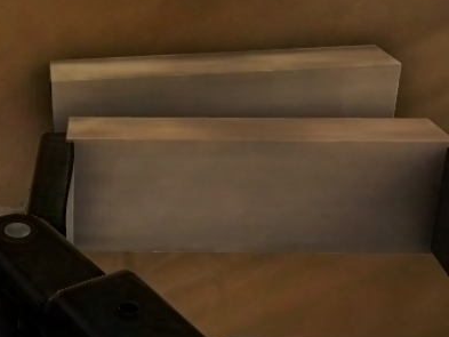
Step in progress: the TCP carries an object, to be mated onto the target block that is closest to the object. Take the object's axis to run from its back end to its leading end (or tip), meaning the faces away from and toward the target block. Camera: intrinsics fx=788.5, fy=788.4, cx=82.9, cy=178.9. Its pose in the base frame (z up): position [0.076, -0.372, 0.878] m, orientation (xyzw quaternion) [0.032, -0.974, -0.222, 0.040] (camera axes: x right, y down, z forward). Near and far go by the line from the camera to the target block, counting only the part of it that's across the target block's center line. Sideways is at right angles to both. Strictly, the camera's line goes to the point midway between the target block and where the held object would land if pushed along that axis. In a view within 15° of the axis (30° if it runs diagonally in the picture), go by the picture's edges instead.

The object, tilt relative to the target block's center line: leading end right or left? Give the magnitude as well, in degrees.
right, 2°

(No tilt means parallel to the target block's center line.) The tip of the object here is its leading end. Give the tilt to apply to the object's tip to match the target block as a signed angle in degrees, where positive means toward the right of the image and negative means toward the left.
-2°

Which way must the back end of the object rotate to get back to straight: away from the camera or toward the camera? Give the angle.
Away from the camera, 6°

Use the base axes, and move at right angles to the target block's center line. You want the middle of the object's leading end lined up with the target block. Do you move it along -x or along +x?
+x

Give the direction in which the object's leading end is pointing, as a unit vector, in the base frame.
[-0.09, 0.06, -0.99]

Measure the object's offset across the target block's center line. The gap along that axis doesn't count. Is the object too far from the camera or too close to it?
Too far from the camera, by 8.5 mm.

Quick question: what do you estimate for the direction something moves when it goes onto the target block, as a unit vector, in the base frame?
[0.00, 0.00, -1.00]

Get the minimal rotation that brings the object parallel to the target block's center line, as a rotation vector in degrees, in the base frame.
[-3, -5, 0]

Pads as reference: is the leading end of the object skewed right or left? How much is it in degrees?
0°

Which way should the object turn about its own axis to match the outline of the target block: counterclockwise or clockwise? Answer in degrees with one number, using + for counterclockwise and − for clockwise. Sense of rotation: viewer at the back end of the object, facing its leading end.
+2

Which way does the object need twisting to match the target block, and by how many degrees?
Counterclockwise, 2°

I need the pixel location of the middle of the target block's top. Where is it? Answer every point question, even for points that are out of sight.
[225, 125]

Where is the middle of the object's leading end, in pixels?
[243, 171]

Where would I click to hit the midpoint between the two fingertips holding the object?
[242, 159]

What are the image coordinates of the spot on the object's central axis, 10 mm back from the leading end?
[251, 189]

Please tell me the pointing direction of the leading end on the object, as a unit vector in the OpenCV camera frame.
[0.02, -0.38, 0.93]

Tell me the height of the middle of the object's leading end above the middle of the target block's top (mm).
6.4 mm

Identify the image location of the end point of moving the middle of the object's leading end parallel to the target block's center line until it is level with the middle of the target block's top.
[236, 159]

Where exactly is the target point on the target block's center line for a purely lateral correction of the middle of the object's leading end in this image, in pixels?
[231, 137]

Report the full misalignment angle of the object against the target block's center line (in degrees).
6°
